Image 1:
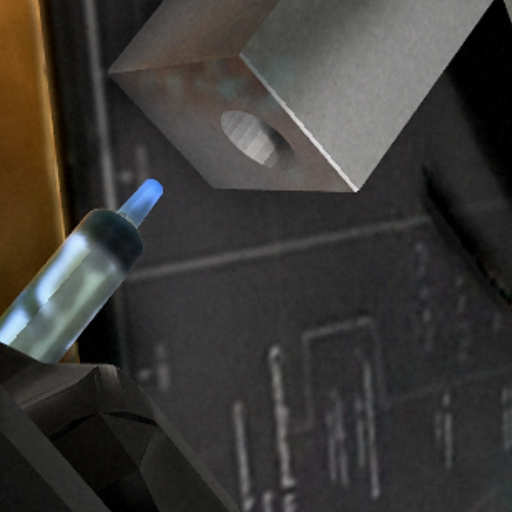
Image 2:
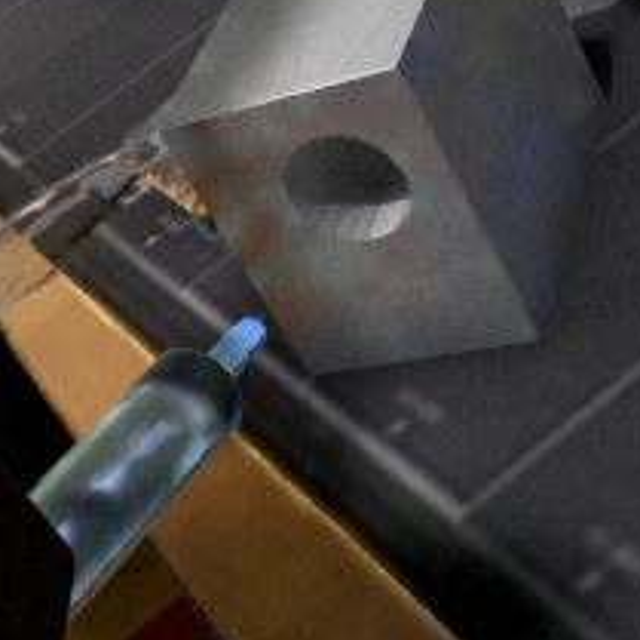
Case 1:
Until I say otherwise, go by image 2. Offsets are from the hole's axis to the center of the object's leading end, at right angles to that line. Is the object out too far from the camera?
Yes
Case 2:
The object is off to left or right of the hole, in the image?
Left
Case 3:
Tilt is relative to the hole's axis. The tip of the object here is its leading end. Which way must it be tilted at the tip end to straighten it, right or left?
left
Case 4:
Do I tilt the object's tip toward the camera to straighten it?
Yes.
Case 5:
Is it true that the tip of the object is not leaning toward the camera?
Yes
